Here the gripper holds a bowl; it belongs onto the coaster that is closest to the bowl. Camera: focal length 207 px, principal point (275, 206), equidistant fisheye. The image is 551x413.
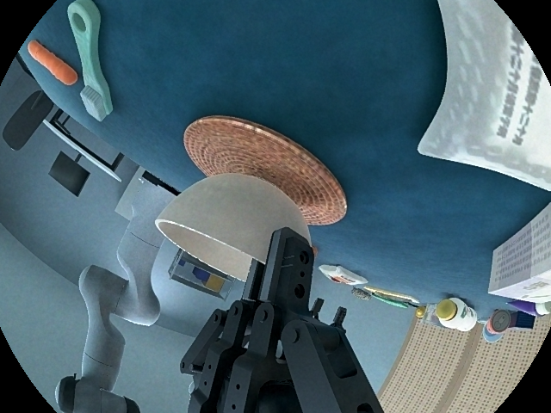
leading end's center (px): (260, 196)
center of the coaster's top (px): (258, 185)
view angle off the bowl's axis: 60.7 degrees
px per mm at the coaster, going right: 1.1
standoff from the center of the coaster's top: 12 mm
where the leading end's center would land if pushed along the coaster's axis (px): (266, 183)
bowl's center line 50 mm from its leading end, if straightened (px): (233, 250)
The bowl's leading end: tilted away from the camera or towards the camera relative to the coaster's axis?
away
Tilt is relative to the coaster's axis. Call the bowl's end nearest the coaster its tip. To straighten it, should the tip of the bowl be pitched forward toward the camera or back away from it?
The tip should be pitched forward toward the camera.
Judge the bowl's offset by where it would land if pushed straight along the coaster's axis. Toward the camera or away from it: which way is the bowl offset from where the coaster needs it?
Toward
